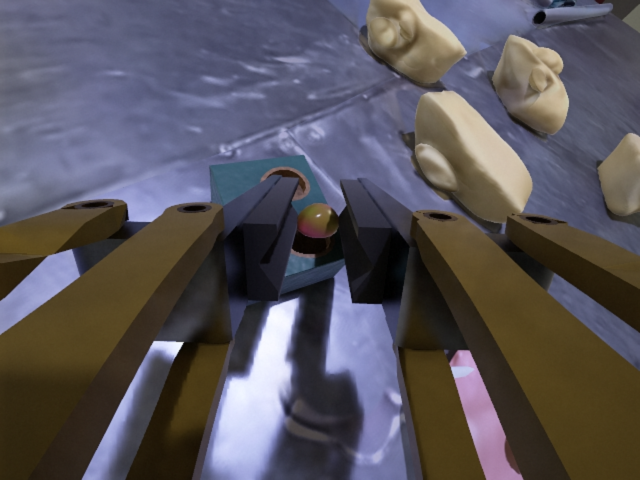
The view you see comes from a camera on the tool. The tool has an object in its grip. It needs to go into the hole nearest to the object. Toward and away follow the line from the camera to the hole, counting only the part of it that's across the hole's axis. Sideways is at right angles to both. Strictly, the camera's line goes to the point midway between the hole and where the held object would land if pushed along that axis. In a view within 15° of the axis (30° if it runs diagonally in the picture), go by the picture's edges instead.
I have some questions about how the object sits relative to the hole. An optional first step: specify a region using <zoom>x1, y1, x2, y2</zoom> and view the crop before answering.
<zoom>270, 160, 370, 260</zoom>
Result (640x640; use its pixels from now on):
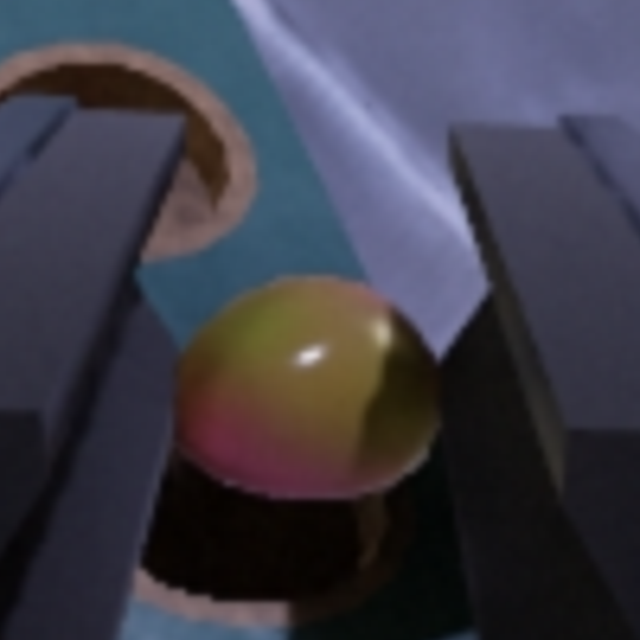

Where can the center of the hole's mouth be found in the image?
(249, 500)

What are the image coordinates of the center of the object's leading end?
(297, 413)

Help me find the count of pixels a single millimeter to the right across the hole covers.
13.2

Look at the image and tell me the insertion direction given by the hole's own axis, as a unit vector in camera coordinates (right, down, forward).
[-0.29, 0.45, 0.84]

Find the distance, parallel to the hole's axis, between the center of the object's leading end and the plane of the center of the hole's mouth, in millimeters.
9.1 mm

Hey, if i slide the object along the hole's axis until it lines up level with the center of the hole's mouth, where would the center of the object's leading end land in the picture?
(263, 472)

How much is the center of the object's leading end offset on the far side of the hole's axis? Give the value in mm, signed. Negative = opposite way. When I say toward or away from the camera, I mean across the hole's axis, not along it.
2.8

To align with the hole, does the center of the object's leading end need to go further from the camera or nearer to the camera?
Nearer

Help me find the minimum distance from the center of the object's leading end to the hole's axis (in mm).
2.8
